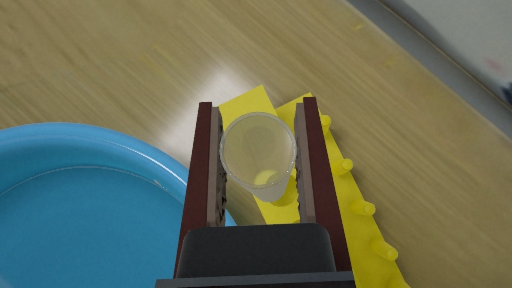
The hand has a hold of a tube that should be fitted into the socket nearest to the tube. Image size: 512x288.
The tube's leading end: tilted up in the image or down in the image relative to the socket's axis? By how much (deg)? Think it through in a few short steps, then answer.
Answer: Leading end at (269, 186)
50 mm back along its center line: (267, 181)
If it were straight, that would be at (266, 185)
The difference has a component of 4.2 px up in the image
At about 1.99 px/mm, that's 4.2 / 1.99 = 2.1 mm
Its rear end leans asin(2.1 / 50) = 2° that way, so its leading end points down in the image
=> Down, 2 degrees
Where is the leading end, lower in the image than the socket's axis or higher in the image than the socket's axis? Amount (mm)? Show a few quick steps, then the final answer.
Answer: Leading end at (269, 186), socket at (281, 189)
Gap along the axis ≈ 15.3 mm
Pushed straight in, it lands at (269, 186)
Its miss has a component of 3.3 px up in the image
Scale that way ≈ 1.63 px/mm
Offset = 3.3 / 1.63 = 2.0 mm
=> Higher, 2.0 mm
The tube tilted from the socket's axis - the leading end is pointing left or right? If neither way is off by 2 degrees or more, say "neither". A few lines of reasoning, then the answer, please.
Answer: Leading end at (269, 186)
50 mm back along its center line: (267, 181)
If it were straight, that would be at (266, 185)
The difference has a component of 1.1 px right
At about 1.98 px/mm, that's 1.1 / 1.98 = 0.6 mm
Its rear end leans asin(0.6 / 50) = 1° that way, so its leading end points left
=> neither
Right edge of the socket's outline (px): (299, 189)
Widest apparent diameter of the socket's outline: 36 px
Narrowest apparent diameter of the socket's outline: 35 px
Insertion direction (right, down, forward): [0.05, 0.07, 1.00]
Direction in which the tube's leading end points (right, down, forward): [0.04, 0.12, 0.99]
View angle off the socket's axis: 0 degrees
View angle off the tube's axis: 3 degrees
